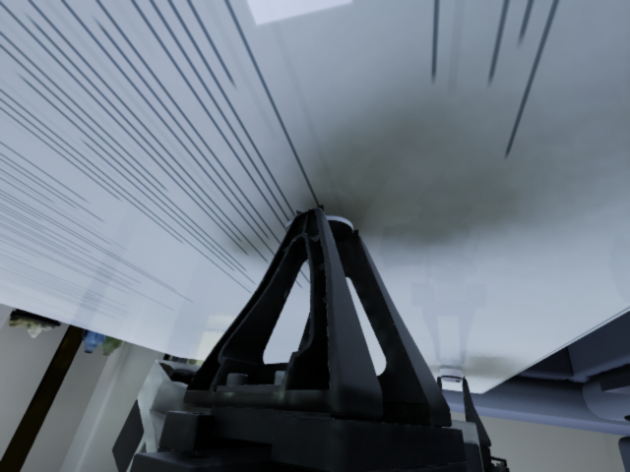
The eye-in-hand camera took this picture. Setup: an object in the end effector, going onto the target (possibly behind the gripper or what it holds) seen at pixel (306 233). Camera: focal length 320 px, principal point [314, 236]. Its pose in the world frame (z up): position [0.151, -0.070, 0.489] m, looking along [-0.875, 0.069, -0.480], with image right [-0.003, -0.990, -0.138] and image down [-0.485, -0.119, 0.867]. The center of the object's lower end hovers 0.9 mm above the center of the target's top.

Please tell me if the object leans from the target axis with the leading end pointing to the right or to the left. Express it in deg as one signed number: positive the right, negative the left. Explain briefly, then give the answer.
Leading end at [329, 226]
10 mm back along its center line: [329, 246]
If it were straight, that would be at [327, 246]
The difference has a component of 2.5 px to the right
At about 2.4 px/mm, that's 2.5 / 2.4 = 1.0 mm
Its back end leans asin(1.0 / 10) = 6° that way, so its leading end points to the left
=> -6
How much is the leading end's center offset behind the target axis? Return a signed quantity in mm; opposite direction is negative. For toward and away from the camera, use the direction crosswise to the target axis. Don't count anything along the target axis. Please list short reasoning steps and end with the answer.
Leading end at [329, 226], target at [306, 233]
Gap along the axis ≈ 0.9 mm
Pushed straight on, it lands at [330, 224]
Its miss has a component of 12.9 px toward the viewer
Scale that way ≈ 1.11 px/mm
Offset = 12.9 / 1.11 = 11.6 mm
=> -11.6
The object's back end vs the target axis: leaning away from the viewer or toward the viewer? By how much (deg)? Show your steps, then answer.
If it were straight, the object would be seen about 59° from end-on
It's seen about 59° from end-on
Its back end leans 59 - 59 = 0°
=> 0°
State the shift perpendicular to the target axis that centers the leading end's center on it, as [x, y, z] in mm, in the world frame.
[-10.9, 10.8, 0.0]
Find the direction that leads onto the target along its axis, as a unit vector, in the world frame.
[0.00, 0.00, -1.00]
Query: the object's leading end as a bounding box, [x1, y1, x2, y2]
[307, 213, 352, 237]
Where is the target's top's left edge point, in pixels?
[284, 230]
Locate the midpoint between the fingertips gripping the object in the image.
[328, 226]
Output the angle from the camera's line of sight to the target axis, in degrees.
61
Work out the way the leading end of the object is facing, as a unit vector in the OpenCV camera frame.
[0.03, -0.87, 0.49]
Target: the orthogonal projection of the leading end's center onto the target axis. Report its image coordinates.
[305, 235]
